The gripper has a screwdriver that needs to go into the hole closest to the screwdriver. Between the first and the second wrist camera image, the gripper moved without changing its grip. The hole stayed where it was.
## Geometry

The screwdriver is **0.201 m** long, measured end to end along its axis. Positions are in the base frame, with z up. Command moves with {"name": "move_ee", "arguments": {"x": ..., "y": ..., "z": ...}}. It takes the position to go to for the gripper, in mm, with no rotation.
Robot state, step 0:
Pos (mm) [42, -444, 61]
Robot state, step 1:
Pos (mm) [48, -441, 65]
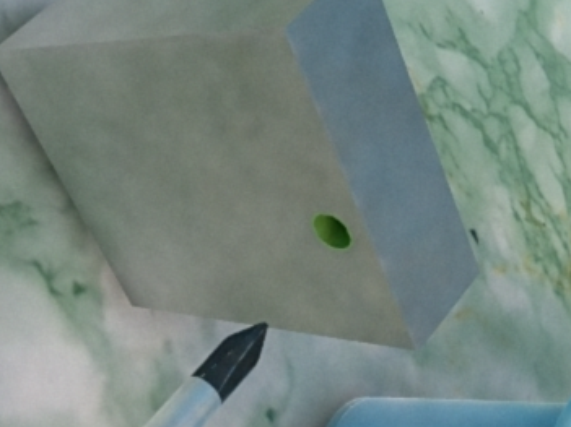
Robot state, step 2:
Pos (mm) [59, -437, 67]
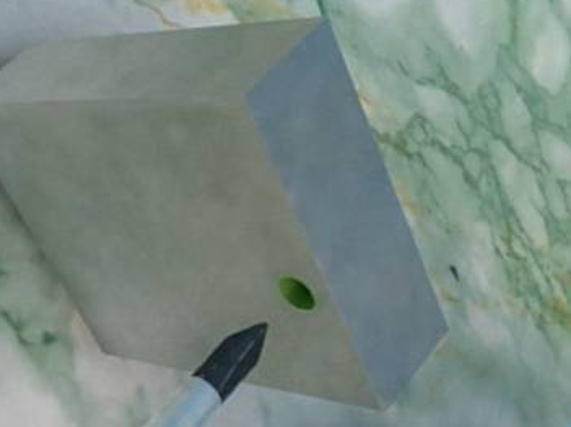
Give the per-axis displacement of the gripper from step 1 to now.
[11, 4, 2]
